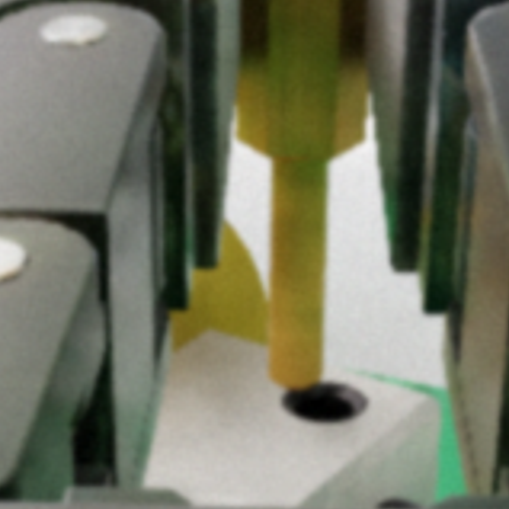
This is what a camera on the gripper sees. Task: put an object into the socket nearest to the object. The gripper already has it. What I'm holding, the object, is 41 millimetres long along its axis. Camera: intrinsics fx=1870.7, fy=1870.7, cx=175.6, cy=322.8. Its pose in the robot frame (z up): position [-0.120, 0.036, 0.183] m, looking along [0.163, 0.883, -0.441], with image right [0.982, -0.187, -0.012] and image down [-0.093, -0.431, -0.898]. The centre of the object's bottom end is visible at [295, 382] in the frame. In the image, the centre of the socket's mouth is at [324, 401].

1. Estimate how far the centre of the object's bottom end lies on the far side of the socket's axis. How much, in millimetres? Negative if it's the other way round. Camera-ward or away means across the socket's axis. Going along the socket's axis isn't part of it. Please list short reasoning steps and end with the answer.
Leading end at [295, 382], socket at [324, 401]
Gap along the axis ≈ 3.4 mm
Pushed straight in, it lands at [294, 415]
Its miss has a component of 14.1 px closer to the camera
Scale that way ≈ 5.23 px/mm
Offset = 14.1 / 5.23 = 2.7 mm
So: -2.7
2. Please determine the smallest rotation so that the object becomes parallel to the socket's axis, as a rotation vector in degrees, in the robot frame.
[2, -1, 0]
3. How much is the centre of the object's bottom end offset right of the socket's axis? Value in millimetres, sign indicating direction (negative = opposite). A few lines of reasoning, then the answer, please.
Leading end at [295, 382], socket at [324, 401]
Gap along the axis ≈ 3.4 mm
Pushed straight in, it lands at [294, 415]
Its miss has a component of 29.7 px left
Scale that way ≈ 10.9 px/mm
Offset = 29.7 / 10.9 = 2.7 mm
So: -2.7
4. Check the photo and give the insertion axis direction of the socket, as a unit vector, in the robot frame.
[0.00, 0.00, -1.00]
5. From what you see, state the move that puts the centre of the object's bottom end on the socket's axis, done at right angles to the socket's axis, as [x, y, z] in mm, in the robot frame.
[3.3, 1.9, 0.0]
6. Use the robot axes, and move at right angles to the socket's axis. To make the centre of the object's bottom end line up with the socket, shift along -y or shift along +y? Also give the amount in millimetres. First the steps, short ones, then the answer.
Move right ≈ 2.7 mm, along [0.97, -0.26, 0.00]
Move farther from the camera ≈ 2.7 mm, along [0.26, 0.97, 0.00]
y: 2.7 × -0.26 + 2.7 × 0.97 = 1.9 mm
So: +y, 1.9 mm
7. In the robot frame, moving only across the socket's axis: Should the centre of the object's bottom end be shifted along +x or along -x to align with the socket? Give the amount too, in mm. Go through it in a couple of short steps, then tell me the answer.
Move right ≈ 2.7 mm, along [0.97, -0.26, 0.00]
Move farther from the camera ≈ 2.7 mm, along [0.26, 0.97, 0.00]
x: 2.7 × 0.97 + 2.7 × 0.26 = 3.3 mm
So: +x, 3.3 mm
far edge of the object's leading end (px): [295, 370]
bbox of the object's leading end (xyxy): [267, 370, 322, 394]
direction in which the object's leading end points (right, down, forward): [0.01, 0.91, 0.41]
